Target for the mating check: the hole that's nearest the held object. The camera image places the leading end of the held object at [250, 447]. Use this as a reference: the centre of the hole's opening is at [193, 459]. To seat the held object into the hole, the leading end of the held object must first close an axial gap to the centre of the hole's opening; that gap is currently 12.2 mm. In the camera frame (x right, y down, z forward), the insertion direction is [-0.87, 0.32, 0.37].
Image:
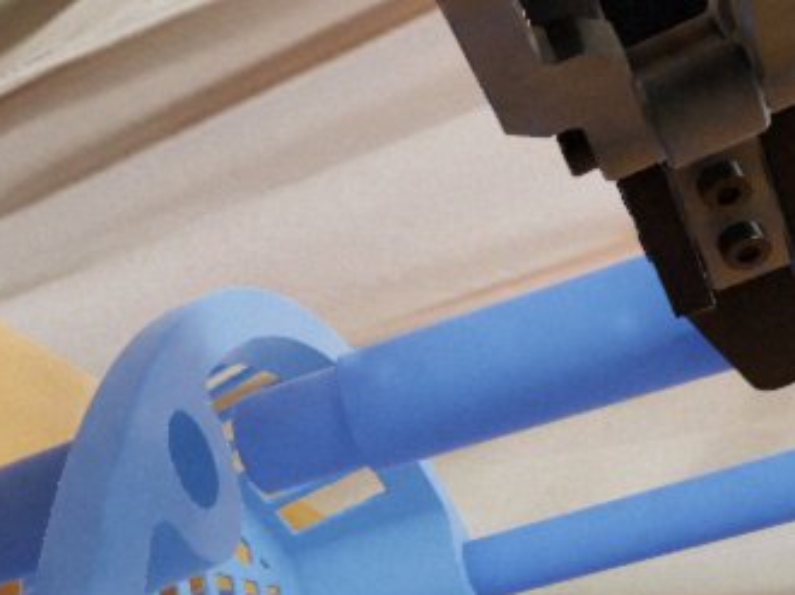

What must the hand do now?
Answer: Swing the held object's back end 3° toward the viewer, pivoting on its leading end. Move the held object 1.3 mm toward the top of the picture and 2.9 mm away from the viewer. Then guide it straight in.
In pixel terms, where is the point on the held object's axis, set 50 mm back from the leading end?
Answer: [533, 359]
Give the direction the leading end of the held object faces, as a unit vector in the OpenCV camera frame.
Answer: [-0.89, 0.30, 0.33]
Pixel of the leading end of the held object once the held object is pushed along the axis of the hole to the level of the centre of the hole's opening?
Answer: [190, 468]
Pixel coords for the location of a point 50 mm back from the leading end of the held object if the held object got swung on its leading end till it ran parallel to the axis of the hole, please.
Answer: [529, 352]
